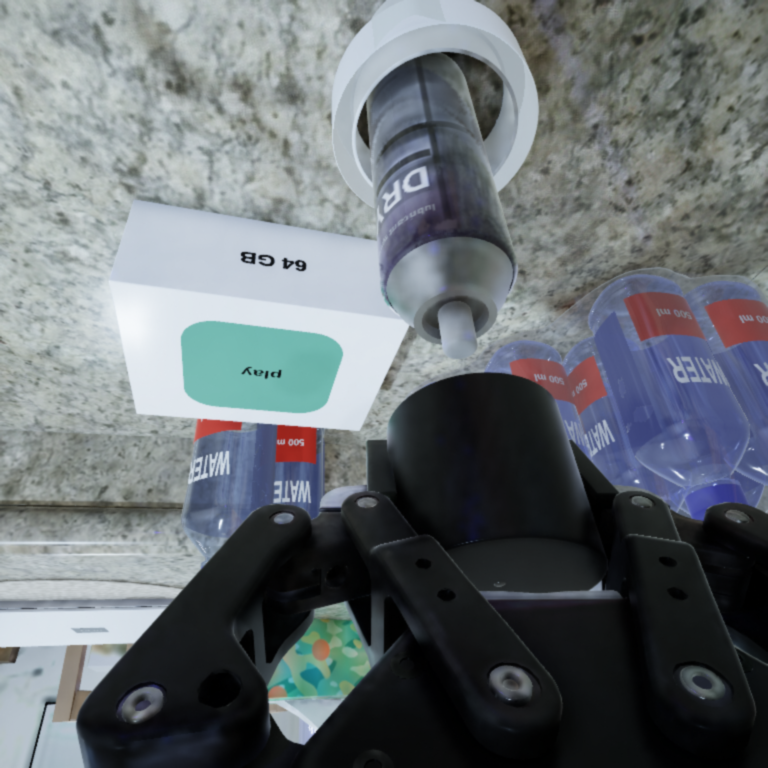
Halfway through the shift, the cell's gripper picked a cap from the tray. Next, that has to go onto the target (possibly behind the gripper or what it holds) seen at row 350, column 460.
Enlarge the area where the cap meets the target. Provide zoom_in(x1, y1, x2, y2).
zoom_in(260, 190, 640, 570)
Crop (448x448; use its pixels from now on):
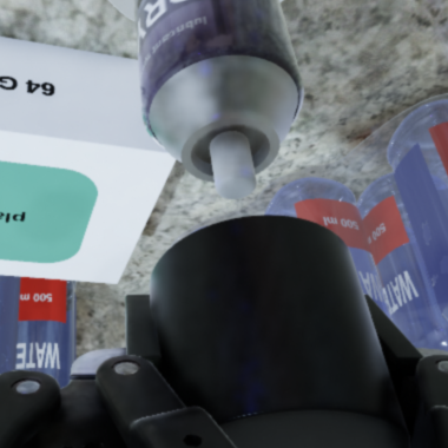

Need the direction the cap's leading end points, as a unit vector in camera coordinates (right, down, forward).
[-0.04, -0.75, 0.66]

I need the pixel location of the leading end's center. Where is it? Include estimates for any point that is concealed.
(249, 282)

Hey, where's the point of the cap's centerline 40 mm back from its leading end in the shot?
(277, 434)

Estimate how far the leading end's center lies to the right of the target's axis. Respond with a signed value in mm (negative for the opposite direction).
-1

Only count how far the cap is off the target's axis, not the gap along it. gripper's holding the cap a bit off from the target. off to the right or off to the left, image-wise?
to the left

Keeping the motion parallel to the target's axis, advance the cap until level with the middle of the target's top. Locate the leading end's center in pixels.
(232, 179)

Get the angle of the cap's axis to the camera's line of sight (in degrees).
55 degrees

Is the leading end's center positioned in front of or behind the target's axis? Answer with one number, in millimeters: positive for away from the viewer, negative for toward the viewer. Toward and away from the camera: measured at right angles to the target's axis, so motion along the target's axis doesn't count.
-5

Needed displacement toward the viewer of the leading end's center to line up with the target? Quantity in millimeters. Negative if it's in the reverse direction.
-5

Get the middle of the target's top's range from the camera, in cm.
18.4 cm

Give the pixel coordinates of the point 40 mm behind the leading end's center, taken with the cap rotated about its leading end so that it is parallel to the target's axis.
(277, 442)

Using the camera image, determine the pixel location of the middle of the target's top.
(236, 189)

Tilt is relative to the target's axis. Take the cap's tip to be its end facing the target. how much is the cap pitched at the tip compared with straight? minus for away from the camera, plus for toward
-8°

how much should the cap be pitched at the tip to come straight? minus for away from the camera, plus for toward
+8°
